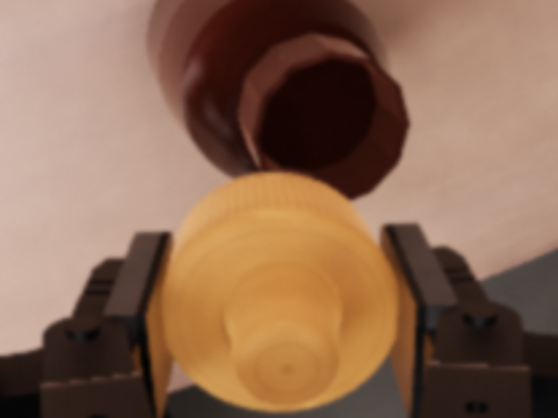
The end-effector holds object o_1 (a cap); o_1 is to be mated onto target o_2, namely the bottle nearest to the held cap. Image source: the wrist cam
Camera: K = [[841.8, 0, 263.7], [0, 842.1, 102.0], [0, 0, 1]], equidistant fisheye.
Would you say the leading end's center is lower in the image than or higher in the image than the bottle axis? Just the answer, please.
Lower

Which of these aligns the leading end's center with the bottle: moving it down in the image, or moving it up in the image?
Up

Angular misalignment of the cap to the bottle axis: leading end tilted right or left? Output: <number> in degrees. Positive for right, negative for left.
11

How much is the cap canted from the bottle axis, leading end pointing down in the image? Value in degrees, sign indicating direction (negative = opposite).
-1
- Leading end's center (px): (273, 262)
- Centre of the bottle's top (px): (333, 131)
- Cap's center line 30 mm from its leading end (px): (276, 351)
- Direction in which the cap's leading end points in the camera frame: [-0.01, -0.30, 0.95]
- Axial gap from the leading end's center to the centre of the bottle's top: 25.2 mm
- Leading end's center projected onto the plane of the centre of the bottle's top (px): (250, 210)
